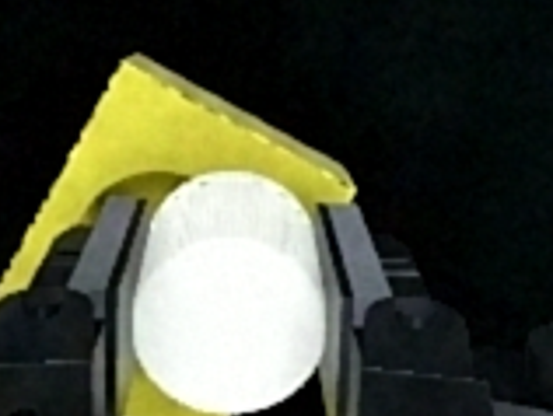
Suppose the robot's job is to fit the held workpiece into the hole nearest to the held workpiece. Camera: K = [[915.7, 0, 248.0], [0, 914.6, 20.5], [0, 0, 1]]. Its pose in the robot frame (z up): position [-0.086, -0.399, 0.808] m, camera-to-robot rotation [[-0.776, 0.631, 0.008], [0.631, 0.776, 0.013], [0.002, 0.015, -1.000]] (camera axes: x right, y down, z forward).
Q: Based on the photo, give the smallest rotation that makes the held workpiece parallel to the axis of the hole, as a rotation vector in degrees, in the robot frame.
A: [10, -8, 0]
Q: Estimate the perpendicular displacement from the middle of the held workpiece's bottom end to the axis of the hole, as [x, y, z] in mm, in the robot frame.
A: [12.2, -6.0, 0.0]
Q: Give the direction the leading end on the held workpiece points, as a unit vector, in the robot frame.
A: [-0.13, -0.17, -0.98]
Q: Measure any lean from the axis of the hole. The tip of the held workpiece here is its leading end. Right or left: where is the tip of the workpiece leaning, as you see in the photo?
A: left
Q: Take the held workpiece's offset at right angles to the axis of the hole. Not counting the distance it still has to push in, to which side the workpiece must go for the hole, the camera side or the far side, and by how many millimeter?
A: To the far side, 5.7 mm.
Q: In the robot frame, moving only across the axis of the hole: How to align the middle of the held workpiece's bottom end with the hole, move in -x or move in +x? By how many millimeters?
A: +x, 12.2 mm
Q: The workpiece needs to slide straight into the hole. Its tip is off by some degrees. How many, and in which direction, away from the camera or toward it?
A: 12.1 degrees, toward the camera.
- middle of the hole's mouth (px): [157, 258]
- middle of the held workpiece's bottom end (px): [231, 249]
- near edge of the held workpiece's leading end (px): [249, 172]
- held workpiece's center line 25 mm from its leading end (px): [229, 330]
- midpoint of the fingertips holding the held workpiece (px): [230, 271]
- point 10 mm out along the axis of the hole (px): [152, 274]
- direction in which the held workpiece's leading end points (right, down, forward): [-0.01, -0.23, 0.97]
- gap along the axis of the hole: 5.5 mm
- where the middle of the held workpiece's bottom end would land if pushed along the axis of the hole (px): [232, 241]
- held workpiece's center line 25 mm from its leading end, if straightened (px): [228, 295]
